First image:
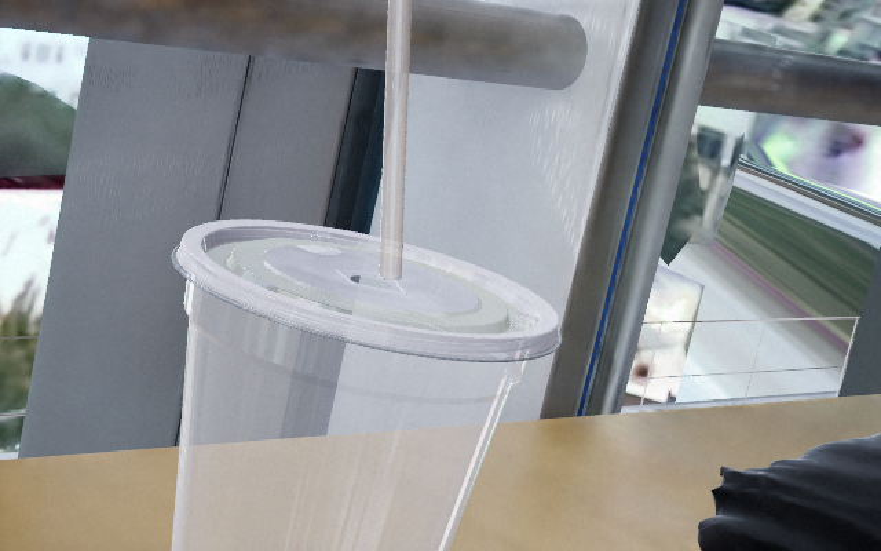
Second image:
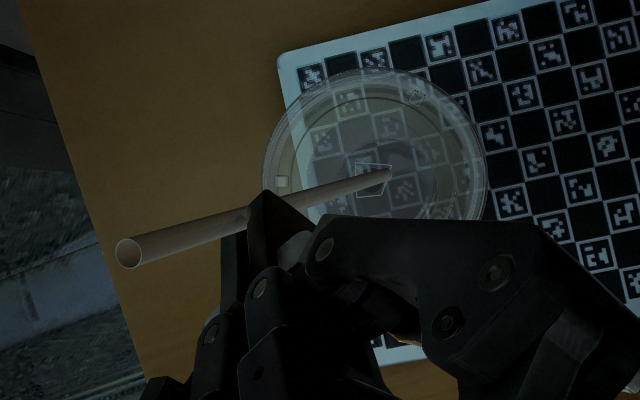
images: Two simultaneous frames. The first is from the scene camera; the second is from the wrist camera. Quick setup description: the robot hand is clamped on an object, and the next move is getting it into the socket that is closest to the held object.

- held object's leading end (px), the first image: [390, 278]
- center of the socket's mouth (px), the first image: [377, 280]
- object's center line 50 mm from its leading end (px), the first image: [397, 79]
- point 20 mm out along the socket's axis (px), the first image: [392, 205]
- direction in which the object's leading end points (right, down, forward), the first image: [-0.04, 0.99, 0.10]
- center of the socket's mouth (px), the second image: [371, 176]
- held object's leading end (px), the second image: [385, 174]
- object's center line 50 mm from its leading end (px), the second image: [352, 184]
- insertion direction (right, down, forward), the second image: [0.16, 0.00, 0.99]
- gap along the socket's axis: 2.7 mm
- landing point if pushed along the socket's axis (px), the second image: [386, 174]
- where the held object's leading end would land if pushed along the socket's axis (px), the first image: [388, 288]
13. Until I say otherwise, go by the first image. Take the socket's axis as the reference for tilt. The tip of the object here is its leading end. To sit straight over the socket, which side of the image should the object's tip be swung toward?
Left
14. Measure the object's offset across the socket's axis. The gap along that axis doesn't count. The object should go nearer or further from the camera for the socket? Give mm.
Further, 5.8 mm.
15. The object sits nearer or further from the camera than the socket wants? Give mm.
Nearer, 5.8 mm.
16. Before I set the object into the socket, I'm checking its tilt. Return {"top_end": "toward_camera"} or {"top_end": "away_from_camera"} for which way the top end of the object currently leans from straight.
{"top_end": "away_from_camera"}
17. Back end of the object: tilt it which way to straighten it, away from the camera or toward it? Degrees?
Toward the camera, 7°
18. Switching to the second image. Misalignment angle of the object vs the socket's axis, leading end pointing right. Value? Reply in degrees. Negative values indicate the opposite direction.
+10
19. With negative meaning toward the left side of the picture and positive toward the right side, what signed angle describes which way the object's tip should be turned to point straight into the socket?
-10°
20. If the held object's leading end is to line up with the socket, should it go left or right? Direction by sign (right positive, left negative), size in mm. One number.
-6.5
